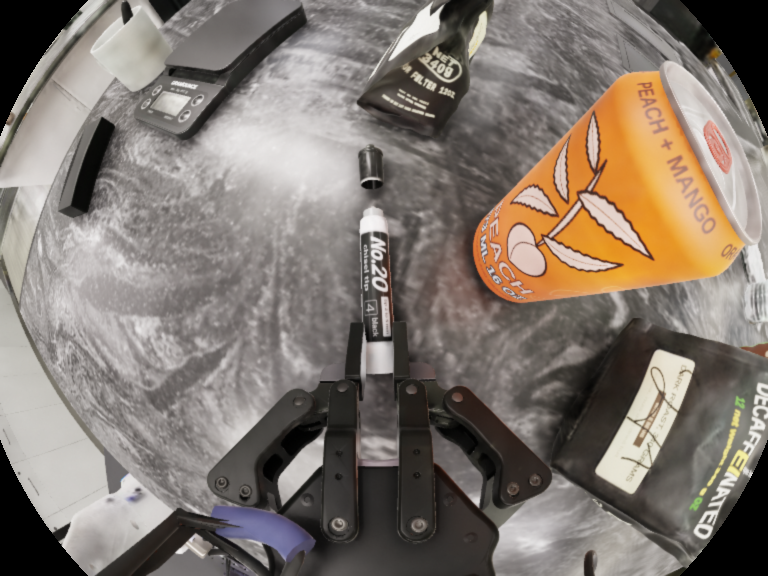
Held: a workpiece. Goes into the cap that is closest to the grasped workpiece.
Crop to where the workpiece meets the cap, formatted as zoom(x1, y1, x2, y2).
zoom(310, 170, 440, 300)
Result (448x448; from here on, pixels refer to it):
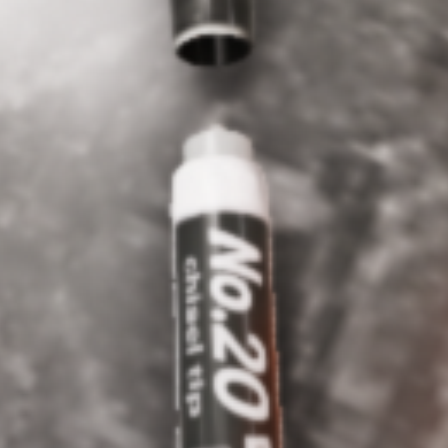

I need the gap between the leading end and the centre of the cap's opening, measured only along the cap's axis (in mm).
16 mm

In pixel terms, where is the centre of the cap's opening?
(214, 50)

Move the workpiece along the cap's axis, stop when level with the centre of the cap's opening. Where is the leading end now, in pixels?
(213, 50)

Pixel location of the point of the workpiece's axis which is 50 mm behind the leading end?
(227, 386)

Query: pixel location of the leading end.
(217, 126)

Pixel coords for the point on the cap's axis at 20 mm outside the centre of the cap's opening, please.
(219, 146)

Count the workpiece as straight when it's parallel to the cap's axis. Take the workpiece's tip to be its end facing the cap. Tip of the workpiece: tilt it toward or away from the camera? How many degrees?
Toward, 7°

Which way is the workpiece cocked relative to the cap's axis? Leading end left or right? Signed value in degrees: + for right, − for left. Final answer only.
+1
